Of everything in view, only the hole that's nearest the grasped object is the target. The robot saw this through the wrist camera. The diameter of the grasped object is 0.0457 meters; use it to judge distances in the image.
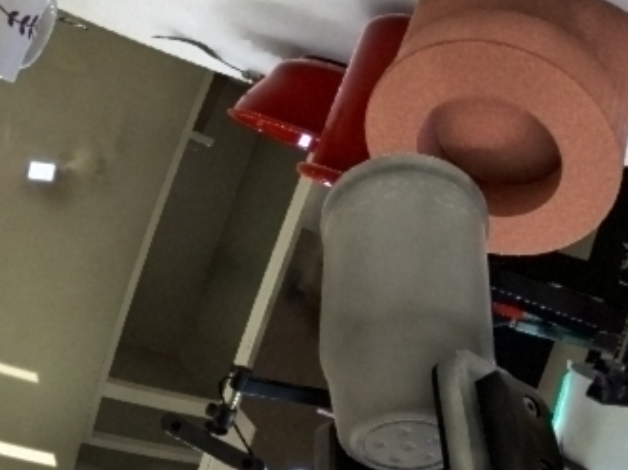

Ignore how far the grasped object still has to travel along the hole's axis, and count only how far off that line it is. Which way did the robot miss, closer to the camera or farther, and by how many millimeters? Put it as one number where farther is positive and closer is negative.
-3.4 mm
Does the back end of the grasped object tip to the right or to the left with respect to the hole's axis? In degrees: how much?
right, 18 degrees
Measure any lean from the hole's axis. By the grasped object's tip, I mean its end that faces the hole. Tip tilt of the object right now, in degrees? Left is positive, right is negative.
+18°
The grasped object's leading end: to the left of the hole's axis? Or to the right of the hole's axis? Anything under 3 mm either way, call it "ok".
left
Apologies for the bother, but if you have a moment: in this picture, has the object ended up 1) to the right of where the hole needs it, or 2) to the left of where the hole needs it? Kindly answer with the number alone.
2
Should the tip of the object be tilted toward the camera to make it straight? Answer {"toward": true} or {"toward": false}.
{"toward": true}
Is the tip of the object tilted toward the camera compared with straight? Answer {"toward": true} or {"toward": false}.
{"toward": false}
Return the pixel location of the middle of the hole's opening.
(487, 159)
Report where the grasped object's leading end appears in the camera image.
(404, 220)
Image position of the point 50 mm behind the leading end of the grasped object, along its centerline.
(406, 361)
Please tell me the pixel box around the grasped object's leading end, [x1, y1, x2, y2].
[322, 151, 487, 279]
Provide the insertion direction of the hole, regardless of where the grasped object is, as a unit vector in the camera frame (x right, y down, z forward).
[0.34, -0.54, 0.77]
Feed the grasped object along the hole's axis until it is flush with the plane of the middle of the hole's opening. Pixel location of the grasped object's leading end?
(452, 133)
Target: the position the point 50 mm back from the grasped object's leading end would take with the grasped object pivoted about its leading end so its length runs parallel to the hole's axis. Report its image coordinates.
(327, 361)
